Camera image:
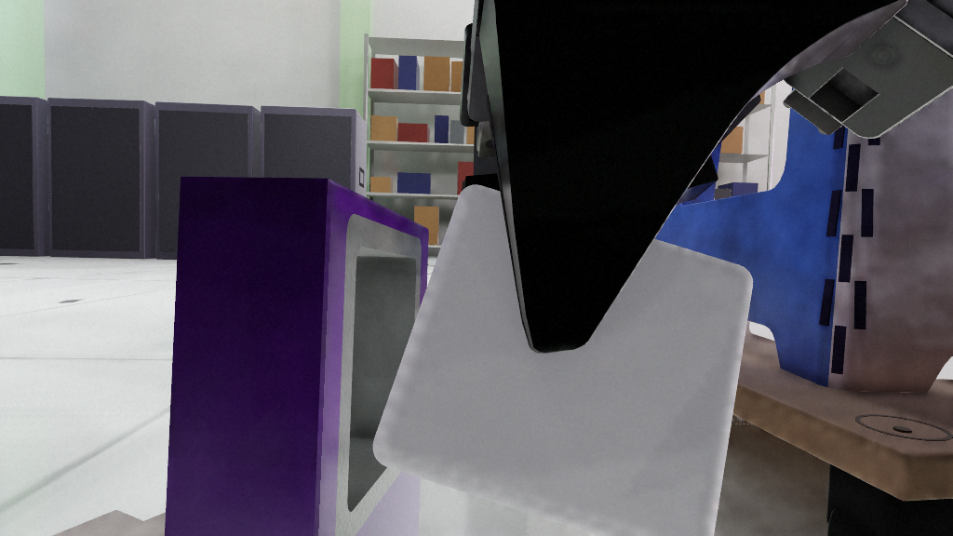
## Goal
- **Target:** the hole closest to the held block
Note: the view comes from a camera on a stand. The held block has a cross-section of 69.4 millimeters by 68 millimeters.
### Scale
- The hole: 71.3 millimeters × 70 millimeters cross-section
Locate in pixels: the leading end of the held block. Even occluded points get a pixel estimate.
[423, 333]
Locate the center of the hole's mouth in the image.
[388, 361]
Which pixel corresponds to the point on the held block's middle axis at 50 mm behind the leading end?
[593, 387]
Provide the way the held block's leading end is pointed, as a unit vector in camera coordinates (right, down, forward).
[-0.95, -0.30, 0.03]
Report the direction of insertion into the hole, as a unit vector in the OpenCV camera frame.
[-0.99, -0.03, 0.11]
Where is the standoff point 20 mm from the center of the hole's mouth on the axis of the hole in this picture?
[450, 364]
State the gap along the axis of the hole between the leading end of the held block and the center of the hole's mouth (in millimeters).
15.2 mm
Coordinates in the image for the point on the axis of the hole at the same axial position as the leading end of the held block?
[435, 363]
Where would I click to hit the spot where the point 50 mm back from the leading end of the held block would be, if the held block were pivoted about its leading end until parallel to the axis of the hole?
[603, 340]
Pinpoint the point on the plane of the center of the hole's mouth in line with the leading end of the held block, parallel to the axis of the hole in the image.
[370, 330]
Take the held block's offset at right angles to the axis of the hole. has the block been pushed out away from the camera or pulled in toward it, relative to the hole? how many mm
pulled in toward the camera, 22.2 mm
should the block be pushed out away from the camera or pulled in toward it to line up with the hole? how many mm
pushed out away from the camera, 22.2 mm
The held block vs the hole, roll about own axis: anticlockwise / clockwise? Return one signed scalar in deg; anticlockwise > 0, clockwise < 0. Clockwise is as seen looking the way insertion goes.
-17
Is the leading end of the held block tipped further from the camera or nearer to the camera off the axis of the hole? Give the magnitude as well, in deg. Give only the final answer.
Nearer, 7°
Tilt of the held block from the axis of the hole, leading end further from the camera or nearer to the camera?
Nearer
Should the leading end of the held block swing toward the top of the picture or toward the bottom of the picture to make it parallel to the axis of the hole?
Down
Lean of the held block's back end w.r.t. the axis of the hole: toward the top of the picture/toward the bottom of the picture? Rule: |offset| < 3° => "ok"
Down
